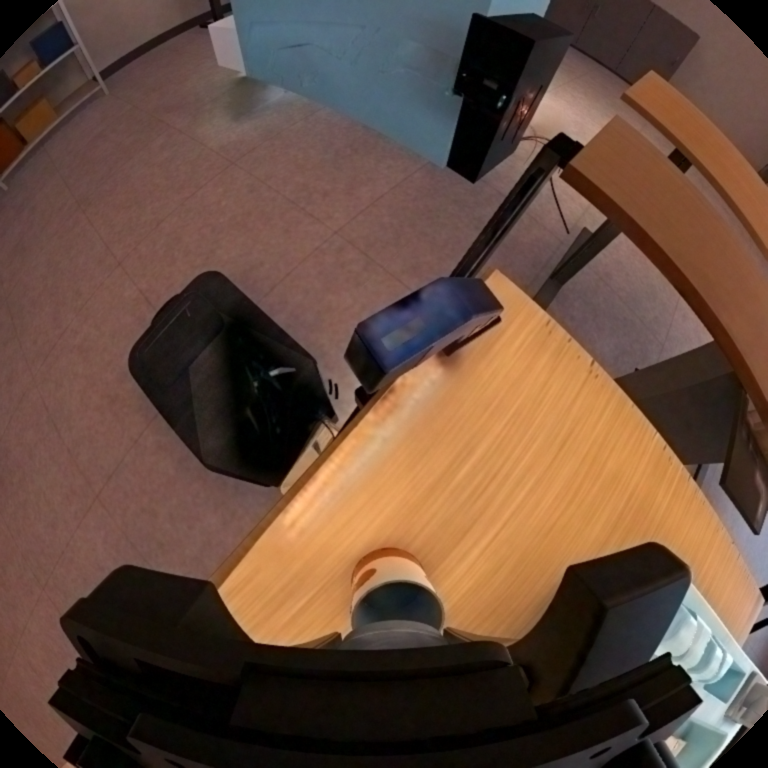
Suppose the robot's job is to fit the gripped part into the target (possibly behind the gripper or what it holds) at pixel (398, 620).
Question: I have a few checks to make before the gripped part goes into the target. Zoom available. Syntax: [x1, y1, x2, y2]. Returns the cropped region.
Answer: [270, 550, 450, 730]
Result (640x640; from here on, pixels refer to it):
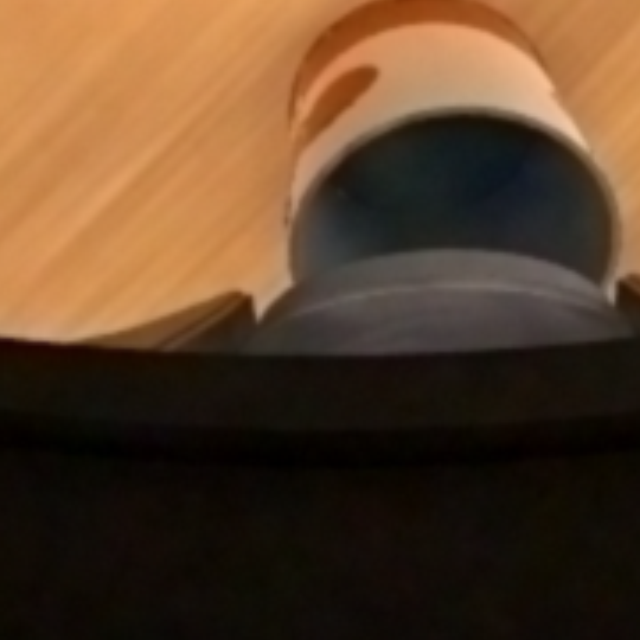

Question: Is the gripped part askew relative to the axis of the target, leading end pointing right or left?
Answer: right

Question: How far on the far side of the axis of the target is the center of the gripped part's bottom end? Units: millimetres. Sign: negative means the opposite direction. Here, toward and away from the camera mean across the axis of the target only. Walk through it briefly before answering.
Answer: Leading end at (437, 345), target at (457, 252)
Gap along the axis ≈ 24.9 mm
Pushed straight in, it lands at (419, 253)
Its miss has a component of 6.2 px toward the camera
Scale that way ≈ 6.24 px/mm
Offset = 6.2 / 6.24 = 1.0 mm
Final answer: -1.0

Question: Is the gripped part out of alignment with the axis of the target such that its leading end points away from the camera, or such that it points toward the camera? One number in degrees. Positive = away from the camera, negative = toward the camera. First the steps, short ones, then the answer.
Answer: If it were straight, the gripped part would be seen about 32° from end-on
It's seen about 59° from end-on
Its back end leans 59 - 32 = 27° away from the camera, so its leading end points toward the camera
Final answer: -27

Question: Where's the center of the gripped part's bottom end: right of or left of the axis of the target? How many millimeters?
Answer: left, 4.9 mm

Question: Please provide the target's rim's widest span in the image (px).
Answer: 316 px

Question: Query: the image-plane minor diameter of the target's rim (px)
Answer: 259 px

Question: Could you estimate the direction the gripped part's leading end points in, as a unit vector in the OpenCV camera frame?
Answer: [-0.02, -0.26, 0.97]

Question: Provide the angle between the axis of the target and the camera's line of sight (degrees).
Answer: 28 degrees
